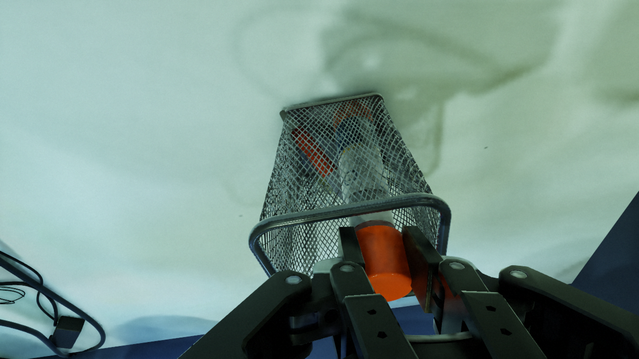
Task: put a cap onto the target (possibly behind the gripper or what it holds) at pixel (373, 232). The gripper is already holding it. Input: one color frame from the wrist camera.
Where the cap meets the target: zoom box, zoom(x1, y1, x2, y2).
zoom(270, 189, 440, 359)
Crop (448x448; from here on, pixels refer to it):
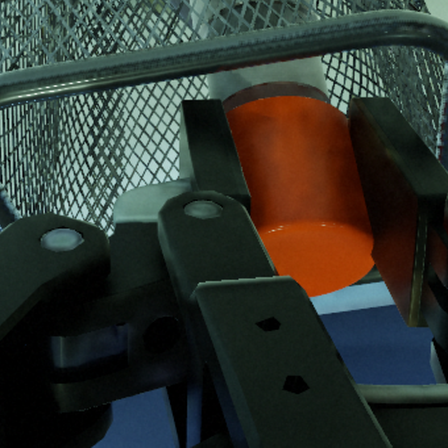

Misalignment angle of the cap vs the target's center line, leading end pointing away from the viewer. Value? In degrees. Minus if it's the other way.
2.5

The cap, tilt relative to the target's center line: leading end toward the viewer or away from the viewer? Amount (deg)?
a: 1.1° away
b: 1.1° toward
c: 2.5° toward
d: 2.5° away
d

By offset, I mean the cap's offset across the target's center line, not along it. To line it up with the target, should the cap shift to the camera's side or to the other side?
the other side

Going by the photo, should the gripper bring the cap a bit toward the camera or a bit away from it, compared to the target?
A bit away from the camera, 7.8 mm.
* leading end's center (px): (276, 139)
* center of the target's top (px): (272, 115)
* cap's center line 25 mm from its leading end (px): (298, 264)
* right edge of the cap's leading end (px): (350, 128)
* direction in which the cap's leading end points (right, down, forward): [-0.04, -0.72, 0.70]
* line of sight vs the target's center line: 57.6°
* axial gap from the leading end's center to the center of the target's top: 10.1 mm
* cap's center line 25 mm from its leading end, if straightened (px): (300, 267)
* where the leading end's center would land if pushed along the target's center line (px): (268, 94)
